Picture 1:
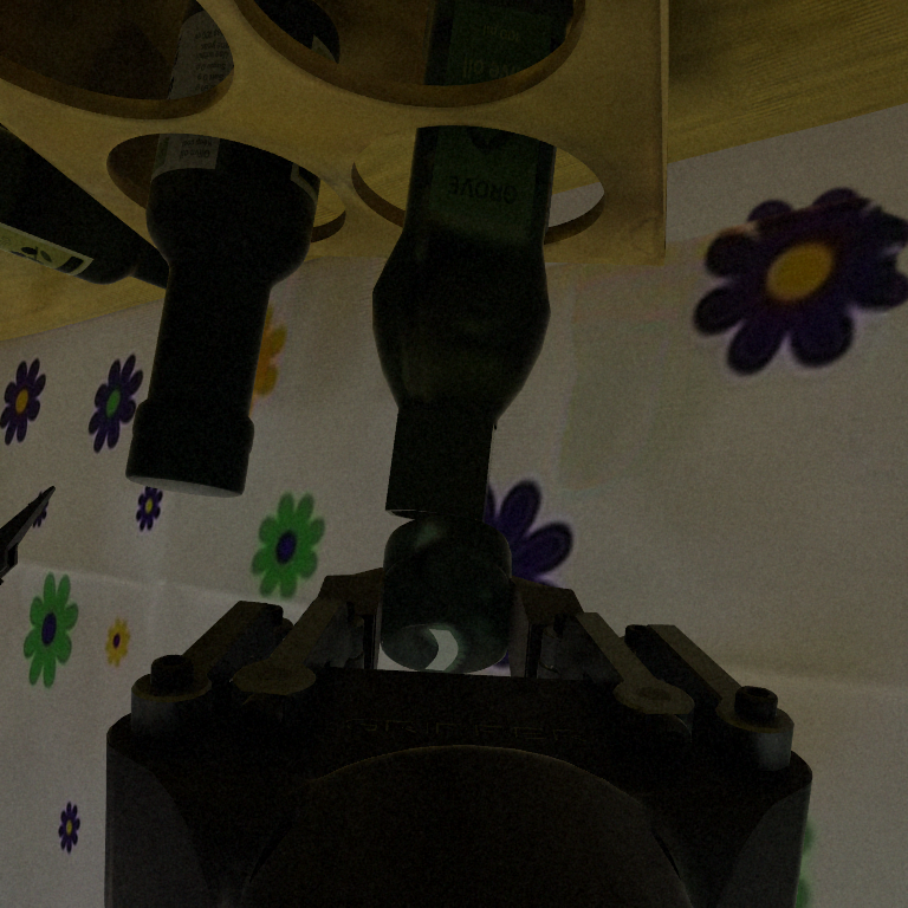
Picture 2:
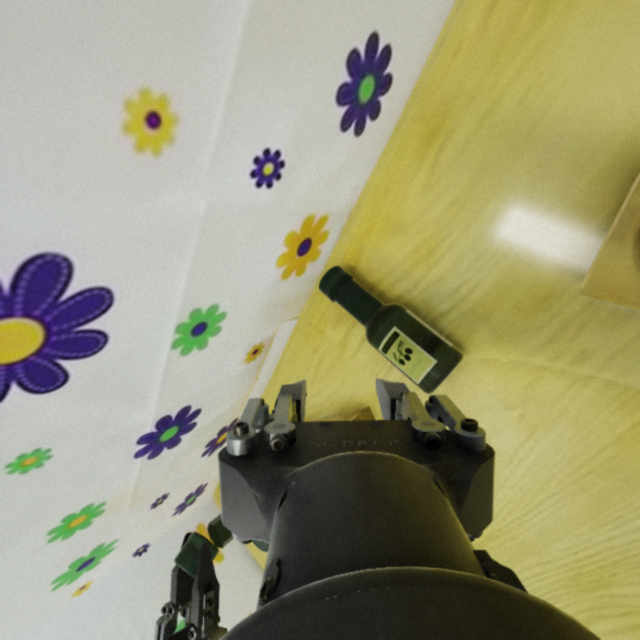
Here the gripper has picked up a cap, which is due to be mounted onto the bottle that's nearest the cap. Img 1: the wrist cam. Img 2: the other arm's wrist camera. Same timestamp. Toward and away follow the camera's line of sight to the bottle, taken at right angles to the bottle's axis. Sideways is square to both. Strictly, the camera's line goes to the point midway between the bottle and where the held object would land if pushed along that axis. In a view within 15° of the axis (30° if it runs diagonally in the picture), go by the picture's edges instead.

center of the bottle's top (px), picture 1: x=435, y=518
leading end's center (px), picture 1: x=448, y=545
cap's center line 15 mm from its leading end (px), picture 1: x=446, y=598
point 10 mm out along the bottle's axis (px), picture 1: x=430, y=557
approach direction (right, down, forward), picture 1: [0.12, -0.98, 0.18]
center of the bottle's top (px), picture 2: x=215, y=535
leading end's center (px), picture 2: x=207, y=539
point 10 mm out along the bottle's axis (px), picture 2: x=206, y=543
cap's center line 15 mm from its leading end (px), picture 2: x=196, y=555
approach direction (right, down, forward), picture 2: [0.61, -0.21, 0.77]
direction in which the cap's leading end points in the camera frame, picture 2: [0.48, -0.63, 0.61]
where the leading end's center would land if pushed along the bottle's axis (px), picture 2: x=212, y=535
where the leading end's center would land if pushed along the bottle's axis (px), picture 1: x=451, y=519
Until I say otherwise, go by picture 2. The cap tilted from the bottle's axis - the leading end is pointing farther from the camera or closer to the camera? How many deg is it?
18° closer
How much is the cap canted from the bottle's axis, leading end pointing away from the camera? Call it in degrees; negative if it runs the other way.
-18
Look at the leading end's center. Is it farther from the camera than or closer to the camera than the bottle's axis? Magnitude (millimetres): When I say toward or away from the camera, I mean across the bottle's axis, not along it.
4 mm farther
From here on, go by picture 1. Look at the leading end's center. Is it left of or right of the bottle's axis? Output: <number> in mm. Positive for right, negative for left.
4
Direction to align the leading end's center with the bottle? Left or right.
left
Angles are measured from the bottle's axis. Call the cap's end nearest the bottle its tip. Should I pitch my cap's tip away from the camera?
No.
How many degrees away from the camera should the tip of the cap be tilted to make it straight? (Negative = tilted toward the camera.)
-26°
